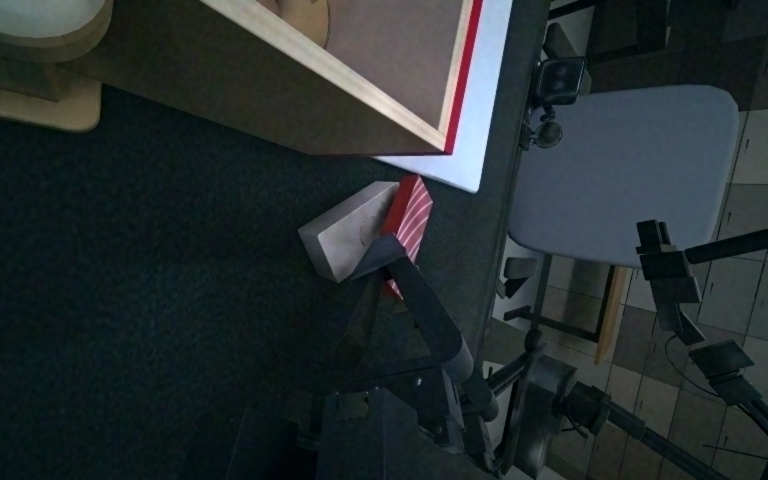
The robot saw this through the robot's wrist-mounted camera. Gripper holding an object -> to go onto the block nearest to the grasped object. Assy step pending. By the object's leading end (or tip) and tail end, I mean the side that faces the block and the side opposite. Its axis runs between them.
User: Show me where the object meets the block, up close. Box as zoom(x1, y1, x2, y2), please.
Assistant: zoom(240, 100, 470, 330)
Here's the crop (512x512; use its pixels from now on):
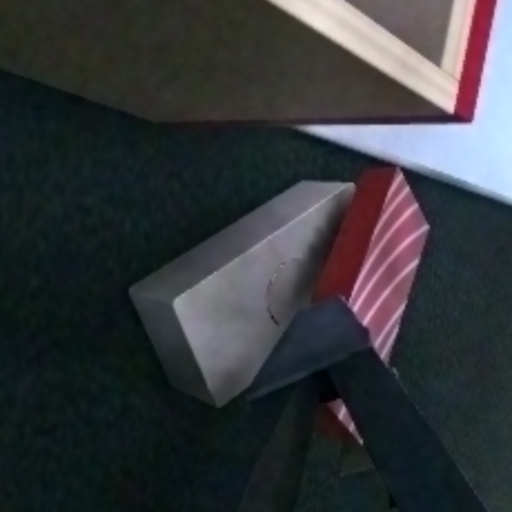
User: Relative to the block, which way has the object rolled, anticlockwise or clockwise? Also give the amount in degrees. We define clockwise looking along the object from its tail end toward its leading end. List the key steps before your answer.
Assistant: Across its leading end, its midline runs from (302, 415) to (380, 199)
Matched to the block, that would run from (278, 377) to (395, 235)
So it's rolled about 20° anticlockwise
Answer: anticlockwise, 20°
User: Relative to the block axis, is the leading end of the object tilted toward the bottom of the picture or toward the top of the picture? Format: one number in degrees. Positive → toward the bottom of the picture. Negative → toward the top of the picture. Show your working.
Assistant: Leading end at (346, 295)
10 mm back along its center line: (379, 292)
If it were straight, that would be at (374, 300)
The difference has a component of 8.9 px toward the top of the picture
At about 3.85 px/mm, that's 8.9 / 3.85 = 2.3 mm
Its tail end leans asin(2.3 / 10) = 13° that way, so its leading end points toward the bottom of the picture
Answer: 13
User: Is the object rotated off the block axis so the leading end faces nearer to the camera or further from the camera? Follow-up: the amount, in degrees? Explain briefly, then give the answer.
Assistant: Leading end at (346, 295)
10 mm back along its center line: (379, 292)
If it were straight, that would be at (374, 300)
The difference has a component of 4.3 px further from the camera
At about 2.43 px/mm, that's 4.3 / 2.43 = 1.8 mm
Its tail end leans asin(1.8 / 10) = 10° that way, so its leading end points nearer to the camera
Answer: nearer, 10°
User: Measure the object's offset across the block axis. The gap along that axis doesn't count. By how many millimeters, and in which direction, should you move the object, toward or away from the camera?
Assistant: 3.1 mm toward the camera
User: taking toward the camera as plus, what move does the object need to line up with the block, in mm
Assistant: +3.1 mm
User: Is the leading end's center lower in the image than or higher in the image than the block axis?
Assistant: higher
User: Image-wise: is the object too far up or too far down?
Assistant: Too far up
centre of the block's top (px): (292, 291)
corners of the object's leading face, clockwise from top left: (364, 168), (396, 228), (325, 441), (276, 387)
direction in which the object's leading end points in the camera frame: [-0.84, 0.05, 0.54]
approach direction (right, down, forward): [-0.70, -0.16, 0.69]
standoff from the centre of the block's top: 17.7 mm
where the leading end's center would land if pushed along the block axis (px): (301, 286)
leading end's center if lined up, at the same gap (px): (337, 300)
